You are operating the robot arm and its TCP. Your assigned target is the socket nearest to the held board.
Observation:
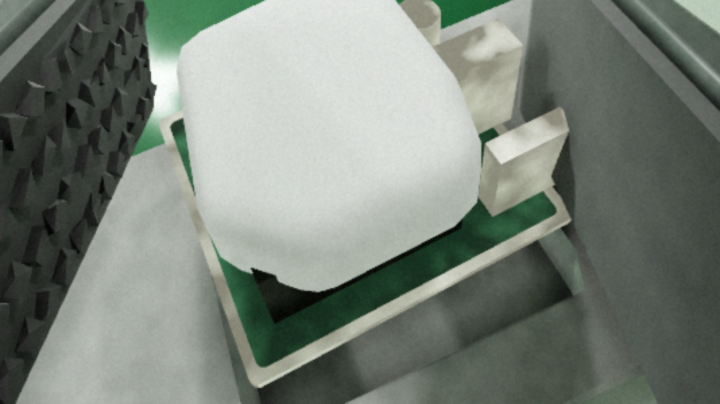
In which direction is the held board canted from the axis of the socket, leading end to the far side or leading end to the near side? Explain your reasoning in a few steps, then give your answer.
If it were straight, the held board would be seen about 35° from end-on
It's seen about 31° from end-on
Its tail end leans 35 - 31 = 4° to the near side, so its leading end points to the far side
Answer: far side

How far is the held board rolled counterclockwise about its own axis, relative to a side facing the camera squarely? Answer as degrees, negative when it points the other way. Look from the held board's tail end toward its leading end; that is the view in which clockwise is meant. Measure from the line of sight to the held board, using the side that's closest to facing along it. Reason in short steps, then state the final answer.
Across its leading end, its midline runs from (200, 240) to (492, 103)
Square to the camera, that would run from (193, 190) to (516, 146)
So it's rolled about 20° counterclockwise
Answer: 20

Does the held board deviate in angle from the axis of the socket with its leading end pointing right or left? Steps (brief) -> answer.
Leading end at (354, 168)
20 mm back along its center line: (342, 73)
If it were straight, that would be at (322, 68)
The difference has a component of 16.7 px right
At about 9.09 px/mm, that's 16.7 / 9.09 = 1.8 mm
Its tail end leans asin(1.8 / 20) = 5° that way, so its leading end points left
Answer: left

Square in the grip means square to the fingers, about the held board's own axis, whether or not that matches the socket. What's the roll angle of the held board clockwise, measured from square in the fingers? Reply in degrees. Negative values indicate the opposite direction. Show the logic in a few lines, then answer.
Across its leading end, its midline runs from (200, 240) to (492, 103)
Square in the fingers, that would run from (194, 176) to (519, 160)
So it's rolled about 25° counterclockwise
Answer: -25

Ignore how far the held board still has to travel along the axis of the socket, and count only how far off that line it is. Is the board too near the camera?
No

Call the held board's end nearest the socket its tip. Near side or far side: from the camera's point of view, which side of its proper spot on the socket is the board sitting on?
Far side

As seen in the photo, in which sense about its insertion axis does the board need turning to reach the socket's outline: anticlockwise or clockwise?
clockwise
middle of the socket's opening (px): (367, 221)
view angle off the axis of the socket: 31 degrees
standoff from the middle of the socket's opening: 8.6 mm
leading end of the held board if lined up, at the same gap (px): (356, 188)
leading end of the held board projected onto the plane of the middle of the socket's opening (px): (365, 202)
